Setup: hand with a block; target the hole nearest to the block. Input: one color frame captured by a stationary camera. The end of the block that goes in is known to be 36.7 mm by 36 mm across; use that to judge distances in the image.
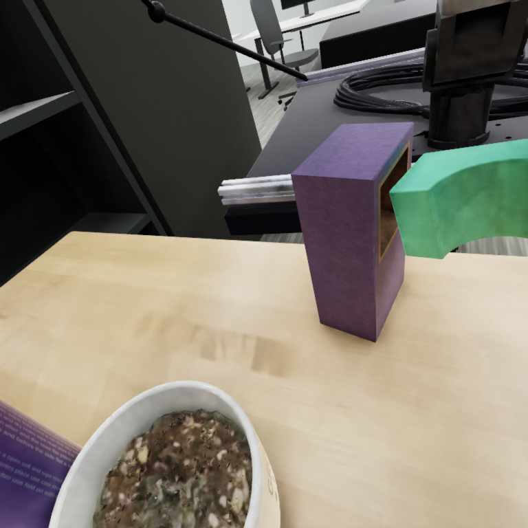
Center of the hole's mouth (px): (394, 202)
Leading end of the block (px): (414, 204)
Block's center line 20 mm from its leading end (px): (459, 203)
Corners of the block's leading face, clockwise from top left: (423, 153), (435, 215), (404, 256), (387, 192)
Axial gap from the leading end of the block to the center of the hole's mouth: 9.5 mm
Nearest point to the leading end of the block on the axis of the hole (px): (414, 204)
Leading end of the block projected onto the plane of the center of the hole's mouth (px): (394, 202)
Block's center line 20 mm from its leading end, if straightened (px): (460, 209)

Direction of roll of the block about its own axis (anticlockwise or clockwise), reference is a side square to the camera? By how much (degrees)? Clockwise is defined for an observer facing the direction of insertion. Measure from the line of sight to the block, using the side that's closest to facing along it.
Anticlockwise, 32 degrees

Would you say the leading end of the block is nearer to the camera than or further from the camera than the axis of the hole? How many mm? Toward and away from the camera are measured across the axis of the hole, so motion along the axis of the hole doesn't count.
Nearer, 0.4 mm

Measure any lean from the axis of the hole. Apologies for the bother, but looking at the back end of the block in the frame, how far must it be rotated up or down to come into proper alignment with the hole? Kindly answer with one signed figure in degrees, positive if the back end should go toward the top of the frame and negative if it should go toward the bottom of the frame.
-7°

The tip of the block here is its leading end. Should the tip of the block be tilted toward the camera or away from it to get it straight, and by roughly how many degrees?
Toward the camera, 15°

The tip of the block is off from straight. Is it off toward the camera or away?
away
